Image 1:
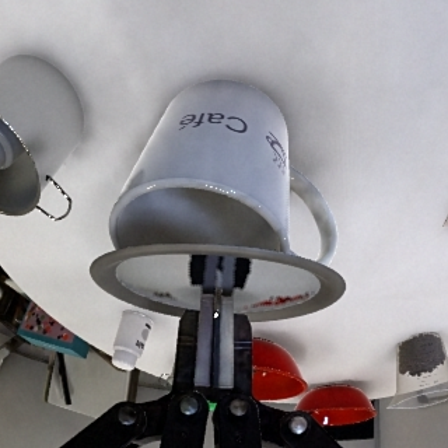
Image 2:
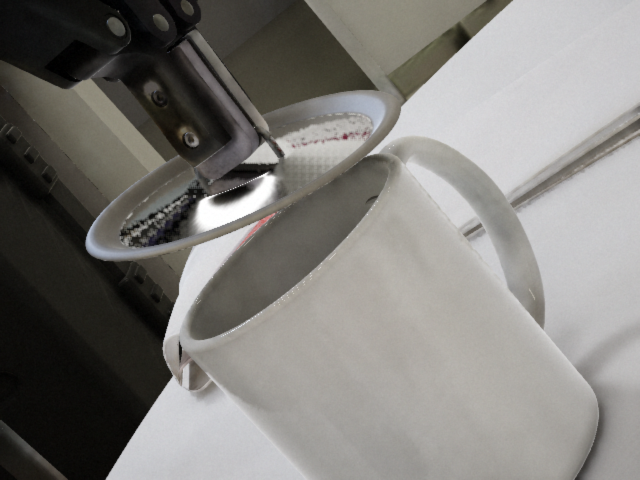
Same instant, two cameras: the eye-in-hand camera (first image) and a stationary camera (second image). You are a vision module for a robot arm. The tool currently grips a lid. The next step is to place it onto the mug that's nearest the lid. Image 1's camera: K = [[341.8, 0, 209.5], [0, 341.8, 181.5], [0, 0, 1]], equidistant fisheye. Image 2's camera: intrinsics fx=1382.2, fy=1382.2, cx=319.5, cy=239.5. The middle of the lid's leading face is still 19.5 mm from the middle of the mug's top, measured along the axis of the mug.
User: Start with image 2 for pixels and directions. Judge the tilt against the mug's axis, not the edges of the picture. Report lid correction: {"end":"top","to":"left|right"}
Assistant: {"end":"top","to":"left"}

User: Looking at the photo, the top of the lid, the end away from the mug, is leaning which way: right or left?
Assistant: right

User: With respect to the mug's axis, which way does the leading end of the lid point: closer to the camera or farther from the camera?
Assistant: Farther

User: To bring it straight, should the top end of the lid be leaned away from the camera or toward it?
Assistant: Lean it 5.0 degrees away from the camera.

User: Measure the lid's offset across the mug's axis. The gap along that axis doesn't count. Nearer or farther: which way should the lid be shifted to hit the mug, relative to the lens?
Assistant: Nearer
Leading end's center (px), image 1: (217, 289)
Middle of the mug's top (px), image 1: (194, 252)
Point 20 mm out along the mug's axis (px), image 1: (185, 290)
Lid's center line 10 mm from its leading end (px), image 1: (215, 313)
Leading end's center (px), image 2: (245, 179)
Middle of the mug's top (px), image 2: (284, 245)
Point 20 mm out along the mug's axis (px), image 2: (239, 194)
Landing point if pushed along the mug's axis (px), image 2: (288, 228)
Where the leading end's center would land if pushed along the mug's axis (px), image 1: (223, 251)
